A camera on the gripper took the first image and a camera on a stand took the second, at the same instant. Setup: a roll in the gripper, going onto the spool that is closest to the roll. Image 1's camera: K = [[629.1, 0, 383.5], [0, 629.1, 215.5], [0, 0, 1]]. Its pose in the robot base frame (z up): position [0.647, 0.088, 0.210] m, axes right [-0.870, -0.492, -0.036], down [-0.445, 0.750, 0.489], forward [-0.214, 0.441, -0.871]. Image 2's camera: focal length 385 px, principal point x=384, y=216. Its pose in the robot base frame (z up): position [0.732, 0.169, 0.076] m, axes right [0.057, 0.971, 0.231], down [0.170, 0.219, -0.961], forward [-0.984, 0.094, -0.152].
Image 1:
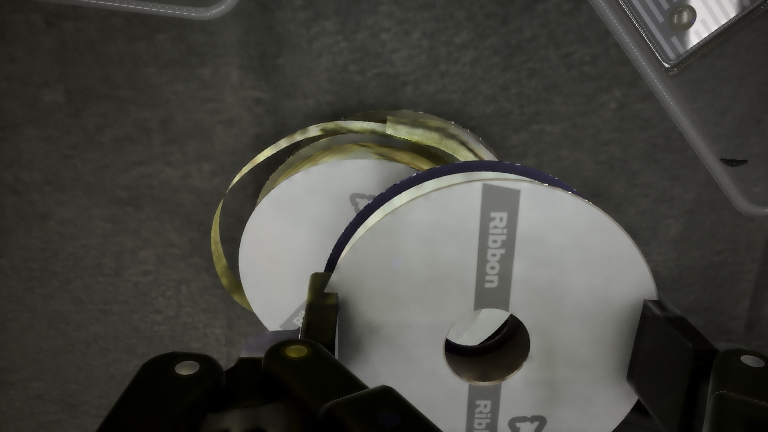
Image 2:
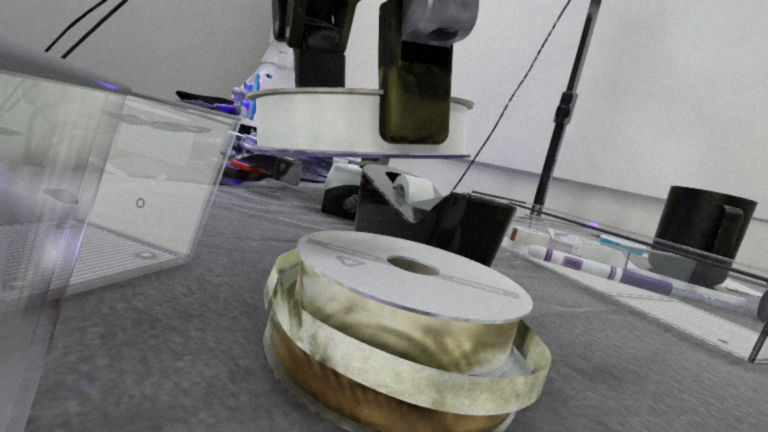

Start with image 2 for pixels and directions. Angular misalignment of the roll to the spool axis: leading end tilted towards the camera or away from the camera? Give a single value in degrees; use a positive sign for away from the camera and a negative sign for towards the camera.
+3
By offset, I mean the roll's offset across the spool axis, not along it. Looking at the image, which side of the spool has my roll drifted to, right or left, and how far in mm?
Left, 28.3 mm
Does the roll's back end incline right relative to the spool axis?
no
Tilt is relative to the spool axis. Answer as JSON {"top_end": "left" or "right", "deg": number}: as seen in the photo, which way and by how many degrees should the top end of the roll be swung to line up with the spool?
{"top_end": "right", "deg": 11}
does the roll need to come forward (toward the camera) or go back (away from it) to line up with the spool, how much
forward, 18.3 mm
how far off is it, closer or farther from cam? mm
farther, 18.3 mm
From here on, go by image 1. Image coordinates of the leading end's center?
x=472, y=310
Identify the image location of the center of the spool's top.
x=365, y=275
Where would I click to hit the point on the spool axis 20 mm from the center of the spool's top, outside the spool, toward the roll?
x=360, y=313
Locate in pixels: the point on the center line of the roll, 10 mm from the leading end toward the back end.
x=479, y=328
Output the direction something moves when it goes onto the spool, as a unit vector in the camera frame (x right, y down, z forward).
[0.04, -0.49, 0.87]
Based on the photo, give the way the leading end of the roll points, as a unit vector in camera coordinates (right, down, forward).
[-0.04, -0.32, 0.95]
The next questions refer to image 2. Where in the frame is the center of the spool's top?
x=413, y=264
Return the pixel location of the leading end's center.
x=362, y=153
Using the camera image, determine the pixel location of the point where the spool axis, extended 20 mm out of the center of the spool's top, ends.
x=427, y=210
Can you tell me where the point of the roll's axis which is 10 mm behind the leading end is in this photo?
x=362, y=127
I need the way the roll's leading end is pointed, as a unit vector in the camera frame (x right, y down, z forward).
[-0.04, 0.98, 0.20]
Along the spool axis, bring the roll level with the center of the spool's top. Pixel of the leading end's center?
x=343, y=235
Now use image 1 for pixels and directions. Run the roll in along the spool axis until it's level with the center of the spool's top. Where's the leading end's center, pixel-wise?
x=463, y=244
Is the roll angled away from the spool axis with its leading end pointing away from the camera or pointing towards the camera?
away
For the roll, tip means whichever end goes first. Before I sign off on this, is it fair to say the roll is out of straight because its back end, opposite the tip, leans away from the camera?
No
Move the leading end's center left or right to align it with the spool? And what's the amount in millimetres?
31.6 mm left
